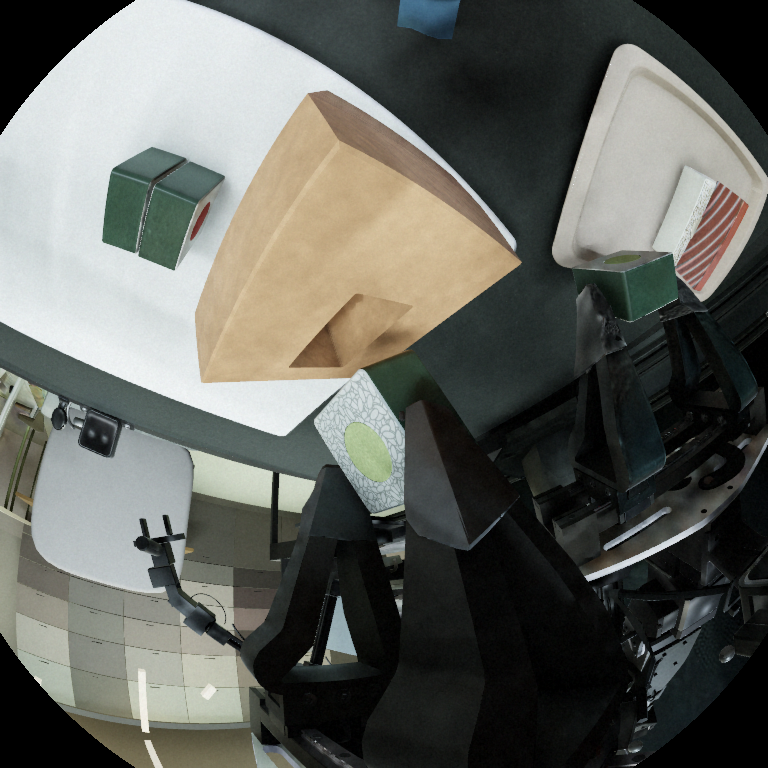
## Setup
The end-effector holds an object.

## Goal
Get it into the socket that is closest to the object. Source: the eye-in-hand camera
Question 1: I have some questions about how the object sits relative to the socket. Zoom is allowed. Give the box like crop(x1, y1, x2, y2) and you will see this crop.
crop(260, 220, 510, 470)
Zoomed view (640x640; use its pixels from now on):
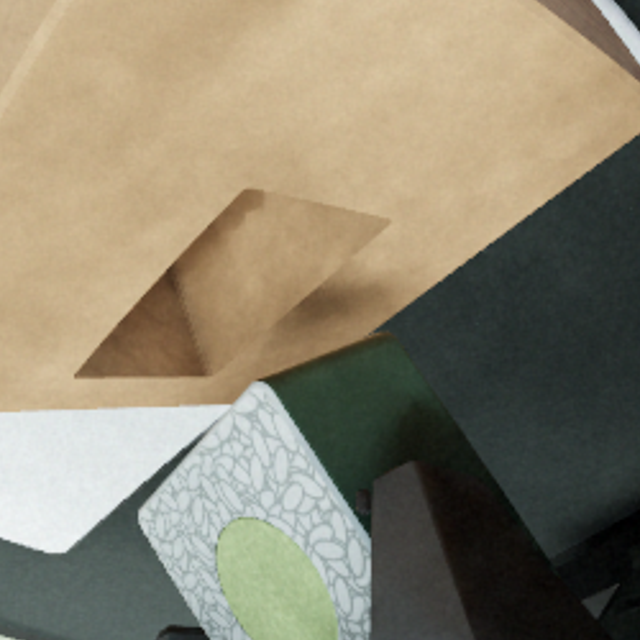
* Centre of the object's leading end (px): (251, 425)
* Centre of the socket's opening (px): (224, 300)
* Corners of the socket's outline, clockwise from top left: (243, 186), (396, 220), (212, 377), (70, 378)
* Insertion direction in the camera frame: [-0.34, -0.90, 0.29]
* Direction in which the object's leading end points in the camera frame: [-0.54, -0.83, 0.15]
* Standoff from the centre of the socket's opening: 16.8 mm
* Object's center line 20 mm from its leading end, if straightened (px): (307, 583)
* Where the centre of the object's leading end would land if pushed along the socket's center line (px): (209, 306)

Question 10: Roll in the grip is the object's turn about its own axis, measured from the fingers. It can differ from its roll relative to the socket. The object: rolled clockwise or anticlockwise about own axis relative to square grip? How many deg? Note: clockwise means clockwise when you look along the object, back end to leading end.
Anticlockwise, 10 deg

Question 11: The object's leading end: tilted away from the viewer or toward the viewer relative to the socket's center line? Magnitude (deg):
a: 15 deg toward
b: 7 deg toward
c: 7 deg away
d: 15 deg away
b

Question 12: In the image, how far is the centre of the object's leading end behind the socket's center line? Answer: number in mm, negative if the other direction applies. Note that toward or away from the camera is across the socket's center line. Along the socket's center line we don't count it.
0.1

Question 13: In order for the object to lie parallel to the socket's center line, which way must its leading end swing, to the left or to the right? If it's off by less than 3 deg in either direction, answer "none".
Right

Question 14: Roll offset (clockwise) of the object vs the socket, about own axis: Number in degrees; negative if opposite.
-9
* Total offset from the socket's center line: 2.0 mm
